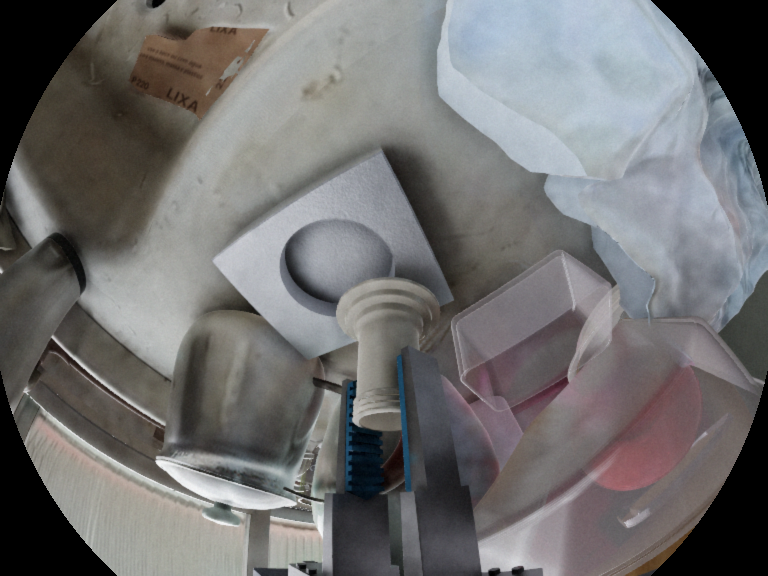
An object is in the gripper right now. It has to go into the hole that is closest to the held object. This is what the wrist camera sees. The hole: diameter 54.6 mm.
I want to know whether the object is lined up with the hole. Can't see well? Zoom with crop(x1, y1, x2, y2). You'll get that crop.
crop(200, 200, 560, 560)
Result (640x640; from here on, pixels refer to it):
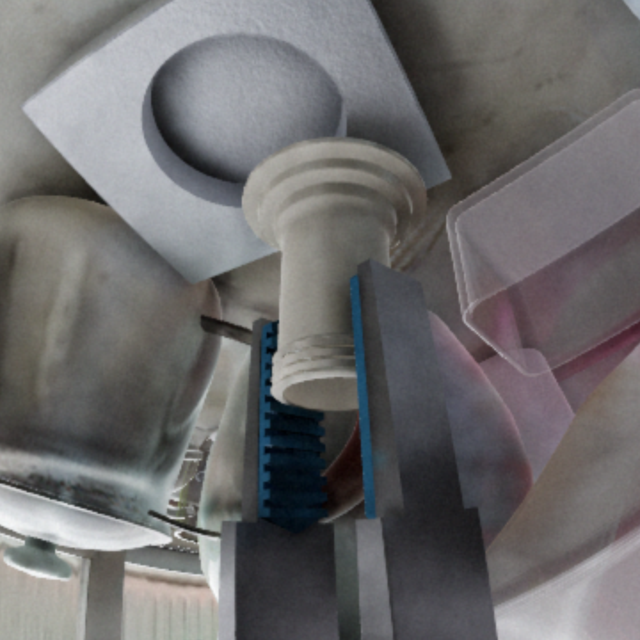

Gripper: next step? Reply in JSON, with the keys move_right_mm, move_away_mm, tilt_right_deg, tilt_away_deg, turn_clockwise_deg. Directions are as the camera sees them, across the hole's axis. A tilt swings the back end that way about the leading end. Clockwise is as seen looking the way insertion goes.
{"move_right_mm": -24.4, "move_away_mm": -20.4, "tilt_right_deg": 4, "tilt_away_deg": -7, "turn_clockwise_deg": 0}
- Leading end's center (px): (334, 205)
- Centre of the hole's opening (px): (242, 130)
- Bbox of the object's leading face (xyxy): [243, 136, 425, 257]
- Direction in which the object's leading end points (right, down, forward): [-0.01, -0.69, 0.73]
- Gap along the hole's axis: 7.5 mm
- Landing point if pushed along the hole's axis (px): (332, 188)
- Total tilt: 8°
